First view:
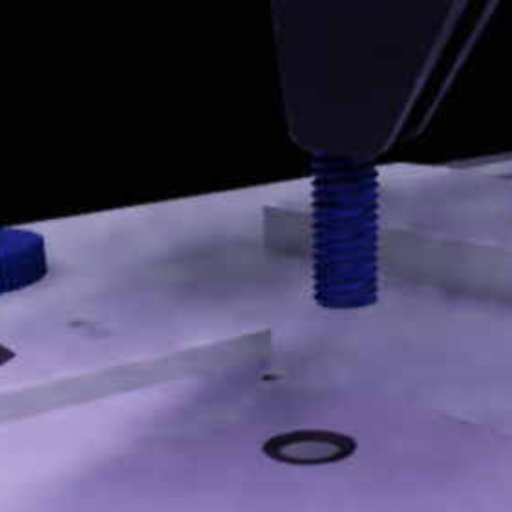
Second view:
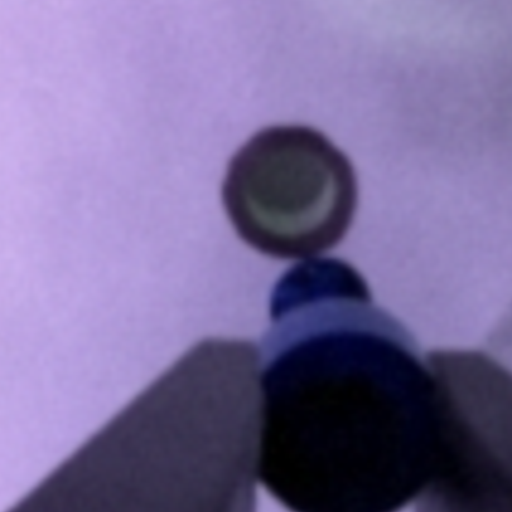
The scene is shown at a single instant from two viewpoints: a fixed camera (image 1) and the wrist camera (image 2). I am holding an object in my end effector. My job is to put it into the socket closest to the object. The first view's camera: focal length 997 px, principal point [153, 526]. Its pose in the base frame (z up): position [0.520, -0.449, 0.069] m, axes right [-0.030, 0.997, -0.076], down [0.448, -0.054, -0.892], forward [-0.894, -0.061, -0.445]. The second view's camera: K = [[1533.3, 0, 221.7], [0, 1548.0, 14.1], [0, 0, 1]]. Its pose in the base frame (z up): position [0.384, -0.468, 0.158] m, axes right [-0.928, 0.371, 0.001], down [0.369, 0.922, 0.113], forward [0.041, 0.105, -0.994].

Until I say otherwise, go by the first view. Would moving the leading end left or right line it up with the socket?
left
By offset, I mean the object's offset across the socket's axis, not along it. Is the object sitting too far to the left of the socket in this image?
No
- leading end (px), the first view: [345, 300]
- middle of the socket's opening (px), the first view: [309, 447]
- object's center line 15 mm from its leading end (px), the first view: [344, 180]
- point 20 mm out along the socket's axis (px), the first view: [308, 305]
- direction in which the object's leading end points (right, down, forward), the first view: [0.09, 0.89, 0.45]
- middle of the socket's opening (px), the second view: [290, 193]
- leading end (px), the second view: [320, 303]
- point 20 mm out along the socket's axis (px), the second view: [300, 249]
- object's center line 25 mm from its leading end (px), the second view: [342, 413]
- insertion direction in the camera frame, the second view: [0.00, -0.11, 0.99]
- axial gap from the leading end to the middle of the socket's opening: 20.3 mm
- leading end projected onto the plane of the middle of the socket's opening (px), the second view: [306, 239]
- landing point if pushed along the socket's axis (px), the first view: [343, 445]
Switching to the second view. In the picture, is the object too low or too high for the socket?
It's too low in the picture.
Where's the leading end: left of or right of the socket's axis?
right
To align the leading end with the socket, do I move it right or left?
left
